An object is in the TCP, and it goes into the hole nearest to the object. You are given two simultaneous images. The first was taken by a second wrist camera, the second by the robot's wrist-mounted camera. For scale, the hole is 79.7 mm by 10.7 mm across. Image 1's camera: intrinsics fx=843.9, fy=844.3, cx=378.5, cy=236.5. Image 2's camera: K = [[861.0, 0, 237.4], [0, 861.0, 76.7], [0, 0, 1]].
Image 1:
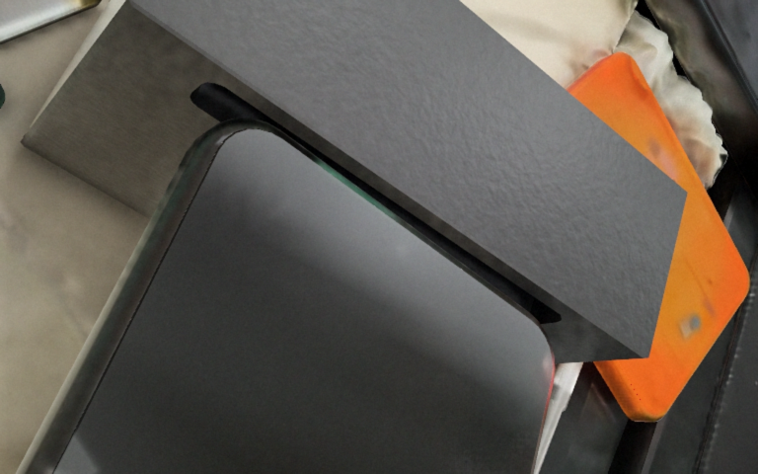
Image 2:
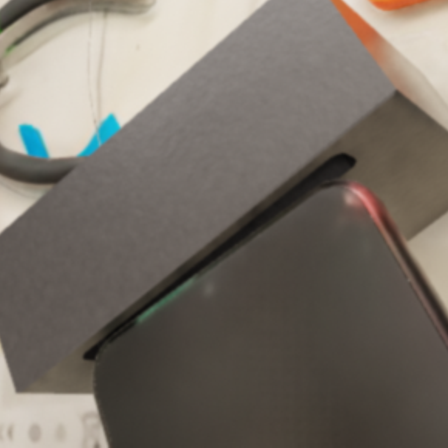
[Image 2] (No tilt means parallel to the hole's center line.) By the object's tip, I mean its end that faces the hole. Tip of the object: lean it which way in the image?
Left
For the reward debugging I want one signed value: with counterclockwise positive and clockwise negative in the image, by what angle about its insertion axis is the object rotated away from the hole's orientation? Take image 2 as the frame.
-2.2°
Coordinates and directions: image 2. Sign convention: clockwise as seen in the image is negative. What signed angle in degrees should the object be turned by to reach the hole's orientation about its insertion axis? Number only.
2.2
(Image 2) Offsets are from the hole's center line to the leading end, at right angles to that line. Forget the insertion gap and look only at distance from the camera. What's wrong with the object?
Too close to the camera.
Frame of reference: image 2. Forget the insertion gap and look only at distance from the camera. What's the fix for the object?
Move it away from the camera.
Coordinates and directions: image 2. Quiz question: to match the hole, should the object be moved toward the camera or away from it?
Away from it
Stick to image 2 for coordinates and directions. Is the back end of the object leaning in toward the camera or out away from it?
toward
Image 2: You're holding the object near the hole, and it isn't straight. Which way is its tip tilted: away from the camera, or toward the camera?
away
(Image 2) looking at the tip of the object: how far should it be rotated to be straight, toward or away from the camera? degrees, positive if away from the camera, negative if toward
-4.7°
